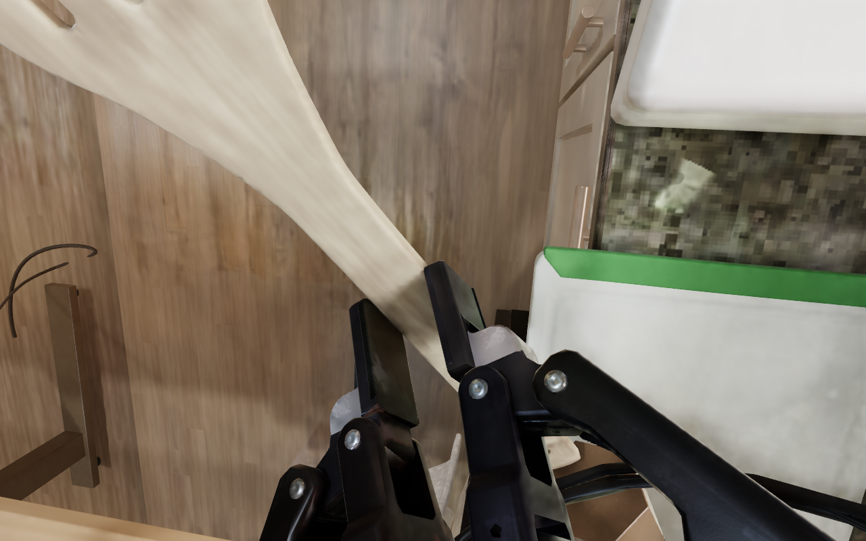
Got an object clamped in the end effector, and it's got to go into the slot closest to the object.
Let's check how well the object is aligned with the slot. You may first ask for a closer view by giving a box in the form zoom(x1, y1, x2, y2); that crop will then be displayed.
zoom(450, 351, 640, 541)
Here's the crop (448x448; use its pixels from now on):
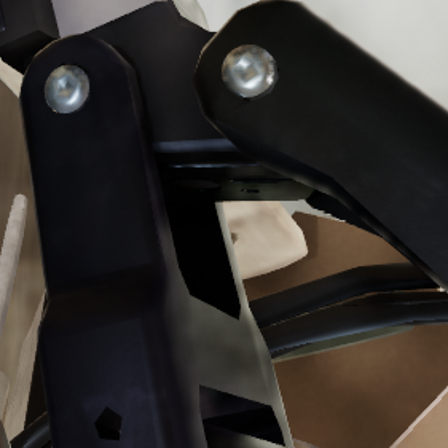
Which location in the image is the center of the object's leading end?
[249, 265]
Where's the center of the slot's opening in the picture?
[331, 327]
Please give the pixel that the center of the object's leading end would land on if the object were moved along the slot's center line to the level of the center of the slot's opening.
[251, 269]
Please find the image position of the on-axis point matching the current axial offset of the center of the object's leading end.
[328, 323]
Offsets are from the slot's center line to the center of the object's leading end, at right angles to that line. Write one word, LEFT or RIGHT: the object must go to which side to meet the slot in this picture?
RIGHT
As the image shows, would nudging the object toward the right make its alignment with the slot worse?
No
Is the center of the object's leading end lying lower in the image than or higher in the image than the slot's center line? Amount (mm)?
Higher, 15 mm
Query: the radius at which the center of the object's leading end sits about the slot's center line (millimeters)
20 mm
